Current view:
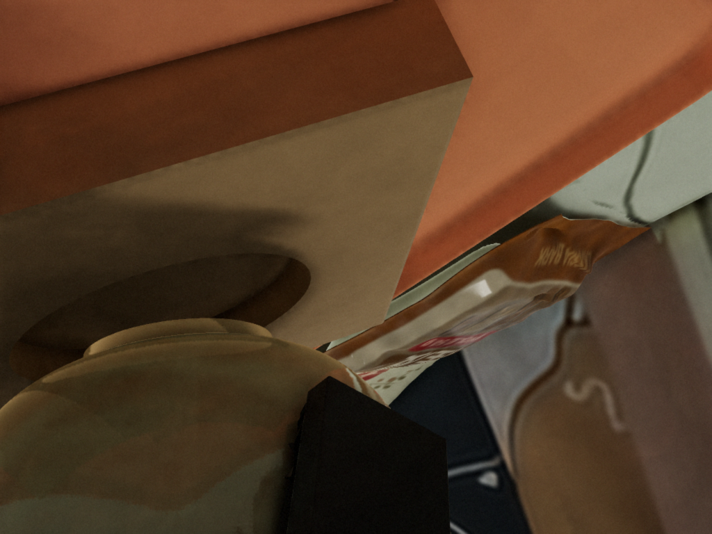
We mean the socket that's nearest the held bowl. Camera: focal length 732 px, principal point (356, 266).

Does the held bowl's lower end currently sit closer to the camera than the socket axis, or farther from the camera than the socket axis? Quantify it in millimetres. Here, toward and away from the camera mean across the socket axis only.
0.5 mm closer

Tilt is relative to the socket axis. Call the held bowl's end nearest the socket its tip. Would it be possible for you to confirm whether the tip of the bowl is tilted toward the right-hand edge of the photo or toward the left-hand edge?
It is tilted toward the right-hand edge.

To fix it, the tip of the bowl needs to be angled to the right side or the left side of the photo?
It needs to be angled to the left side.

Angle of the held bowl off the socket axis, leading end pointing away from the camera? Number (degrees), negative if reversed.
1

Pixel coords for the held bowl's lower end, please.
(180, 348)

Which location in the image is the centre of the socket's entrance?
(170, 324)

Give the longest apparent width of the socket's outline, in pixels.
313

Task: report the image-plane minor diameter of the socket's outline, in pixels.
98

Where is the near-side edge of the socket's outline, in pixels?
(153, 269)

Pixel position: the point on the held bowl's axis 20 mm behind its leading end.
(187, 427)

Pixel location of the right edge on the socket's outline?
(310, 281)

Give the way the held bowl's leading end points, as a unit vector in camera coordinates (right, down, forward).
[-0.17, -0.92, 0.36]

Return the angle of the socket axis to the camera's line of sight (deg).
72

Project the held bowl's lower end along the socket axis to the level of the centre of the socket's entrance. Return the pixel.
(172, 323)
